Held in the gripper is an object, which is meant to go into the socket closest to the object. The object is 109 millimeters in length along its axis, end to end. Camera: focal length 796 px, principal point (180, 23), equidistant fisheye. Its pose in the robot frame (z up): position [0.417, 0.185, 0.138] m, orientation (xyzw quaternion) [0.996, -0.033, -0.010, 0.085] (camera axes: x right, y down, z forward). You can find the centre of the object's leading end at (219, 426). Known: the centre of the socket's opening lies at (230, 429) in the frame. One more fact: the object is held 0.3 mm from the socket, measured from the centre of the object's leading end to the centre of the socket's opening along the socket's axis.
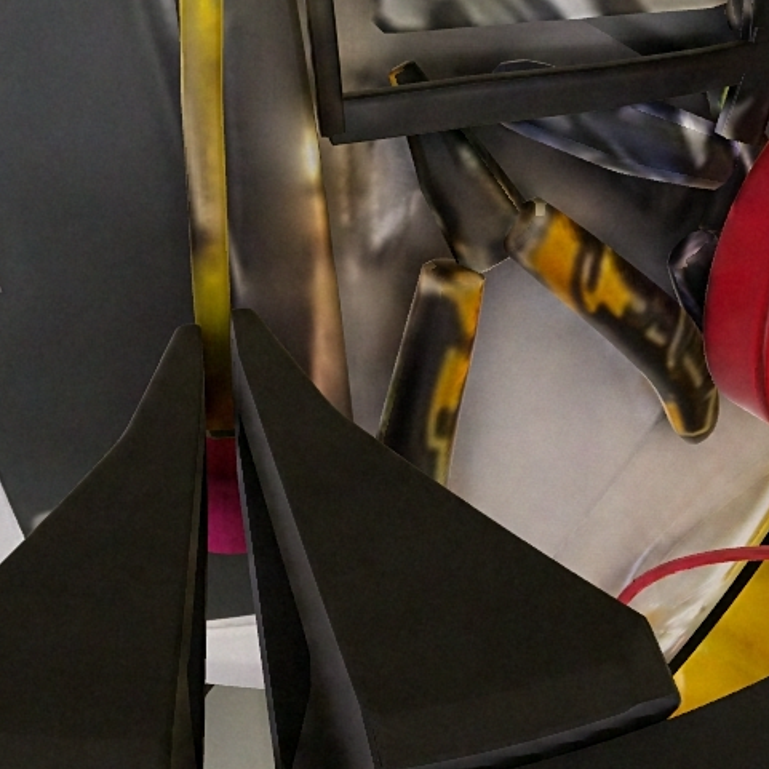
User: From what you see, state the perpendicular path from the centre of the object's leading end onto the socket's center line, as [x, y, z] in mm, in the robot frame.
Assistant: [1.6, 0.0, 0.5]
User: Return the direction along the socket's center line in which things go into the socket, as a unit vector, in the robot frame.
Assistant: [0.00, -1.00, 0.00]
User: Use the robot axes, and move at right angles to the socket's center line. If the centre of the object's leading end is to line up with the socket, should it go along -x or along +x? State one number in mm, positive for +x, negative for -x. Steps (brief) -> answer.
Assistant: Move right ≈ 1.6 mm, along [1.00, 0.00, 0.00]
Move to the far side ≈ -0.5 mm, along [0.00, 0.00, -1.00]
x: 1.6 × 1.0 + -0.5 × 0.0 = 1.6 mm
=> +1.6
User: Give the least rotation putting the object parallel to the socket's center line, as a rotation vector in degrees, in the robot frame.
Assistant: [-6, 0, 1]
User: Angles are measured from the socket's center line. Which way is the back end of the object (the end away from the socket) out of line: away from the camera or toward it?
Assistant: Toward it
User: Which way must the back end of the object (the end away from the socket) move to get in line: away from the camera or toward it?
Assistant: Away from the camera
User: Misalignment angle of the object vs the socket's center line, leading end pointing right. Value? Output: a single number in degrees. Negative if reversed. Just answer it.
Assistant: -1
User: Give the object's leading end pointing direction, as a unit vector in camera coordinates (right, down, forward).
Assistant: [0.05, 0.96, 0.27]
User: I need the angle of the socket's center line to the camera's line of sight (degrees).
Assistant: 51°
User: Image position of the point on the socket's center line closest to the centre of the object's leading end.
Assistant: (229, 427)
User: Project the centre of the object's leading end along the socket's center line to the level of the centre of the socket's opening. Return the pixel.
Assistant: (219, 428)
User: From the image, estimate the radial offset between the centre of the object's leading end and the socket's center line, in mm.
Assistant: 1.6 mm
